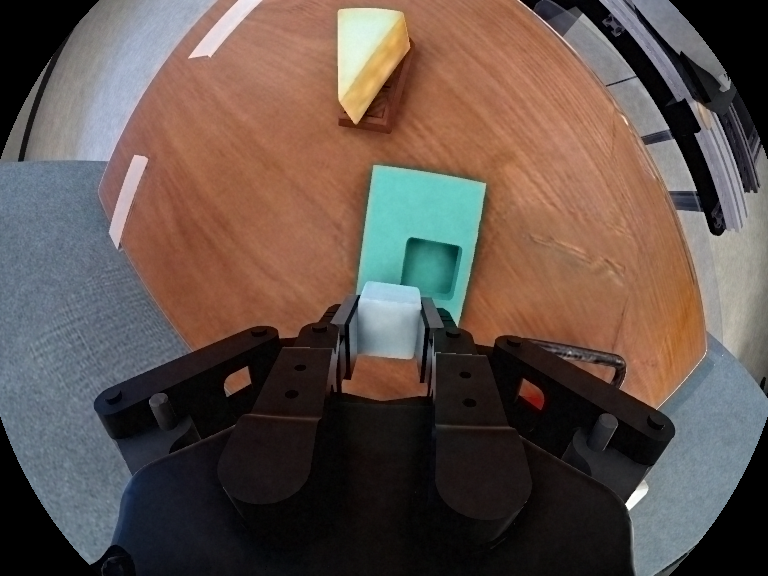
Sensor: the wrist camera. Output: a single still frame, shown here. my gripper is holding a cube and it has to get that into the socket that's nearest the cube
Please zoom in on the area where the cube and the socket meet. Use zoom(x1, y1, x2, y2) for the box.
zoom(290, 180, 480, 370)
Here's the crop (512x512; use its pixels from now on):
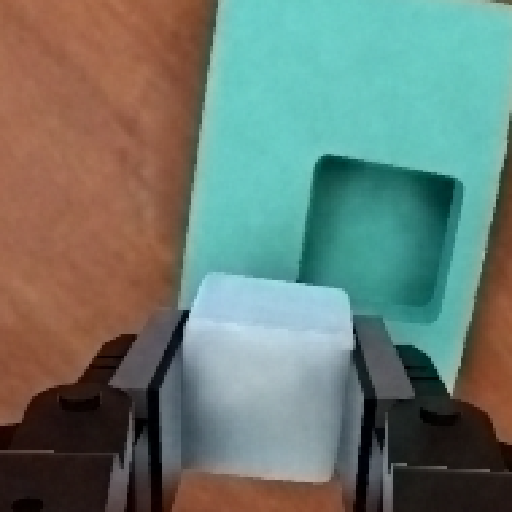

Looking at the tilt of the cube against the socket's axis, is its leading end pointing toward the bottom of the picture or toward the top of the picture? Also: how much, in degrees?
1° up

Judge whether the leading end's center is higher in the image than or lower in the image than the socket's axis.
lower

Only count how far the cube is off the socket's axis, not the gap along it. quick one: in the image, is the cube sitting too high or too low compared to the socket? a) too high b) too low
b

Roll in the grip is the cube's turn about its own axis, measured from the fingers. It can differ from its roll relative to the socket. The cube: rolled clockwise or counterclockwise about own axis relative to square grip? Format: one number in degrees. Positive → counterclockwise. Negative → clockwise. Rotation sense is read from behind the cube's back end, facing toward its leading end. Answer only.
-5

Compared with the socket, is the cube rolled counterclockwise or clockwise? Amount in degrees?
1° counterclockwise

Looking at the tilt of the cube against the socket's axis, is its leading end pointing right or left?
left

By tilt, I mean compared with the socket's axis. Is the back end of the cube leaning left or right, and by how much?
Right, 5°

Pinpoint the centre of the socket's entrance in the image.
(378, 243)

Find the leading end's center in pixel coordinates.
(267, 351)

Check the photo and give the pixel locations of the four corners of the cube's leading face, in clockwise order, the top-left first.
(203, 268), (350, 287), (327, 426), (189, 409)

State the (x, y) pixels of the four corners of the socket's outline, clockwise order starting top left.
(315, 152), (467, 179), (436, 330), (290, 305)

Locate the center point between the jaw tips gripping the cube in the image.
(264, 382)

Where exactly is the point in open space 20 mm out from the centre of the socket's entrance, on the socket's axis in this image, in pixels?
(383, 265)

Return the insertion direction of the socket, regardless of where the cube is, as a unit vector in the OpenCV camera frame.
[0.12, -0.25, 0.96]

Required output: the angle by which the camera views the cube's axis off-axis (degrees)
21

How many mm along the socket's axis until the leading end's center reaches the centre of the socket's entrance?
Hard to tell from nearly end-on: roughly 10 to 26 mm. A side view would help.

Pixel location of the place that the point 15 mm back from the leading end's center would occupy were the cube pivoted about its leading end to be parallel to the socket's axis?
(258, 383)

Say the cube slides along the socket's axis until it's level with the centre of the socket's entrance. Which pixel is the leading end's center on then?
(280, 312)
